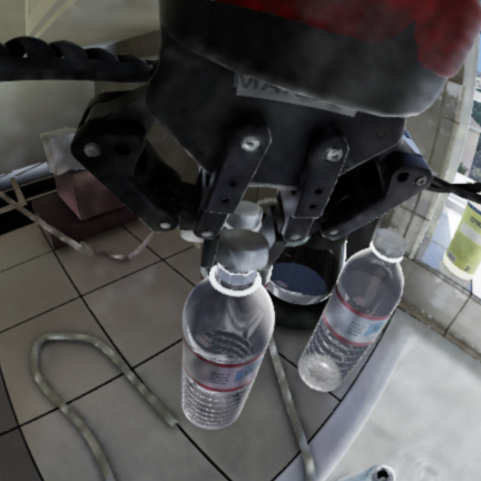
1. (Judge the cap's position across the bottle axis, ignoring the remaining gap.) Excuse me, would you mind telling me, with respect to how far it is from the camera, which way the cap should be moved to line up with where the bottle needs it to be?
Farther from the camera
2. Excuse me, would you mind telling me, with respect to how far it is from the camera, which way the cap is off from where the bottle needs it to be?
Too near the camera
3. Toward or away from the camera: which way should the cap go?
Away from the camera
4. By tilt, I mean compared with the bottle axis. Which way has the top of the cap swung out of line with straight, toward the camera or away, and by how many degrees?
Away from the camera, 7.6°
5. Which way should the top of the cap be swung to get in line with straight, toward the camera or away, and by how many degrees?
Toward the camera, 7.6°
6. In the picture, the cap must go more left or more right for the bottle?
More left
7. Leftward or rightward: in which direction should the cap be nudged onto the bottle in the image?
Leftward
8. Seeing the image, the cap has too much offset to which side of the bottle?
The right
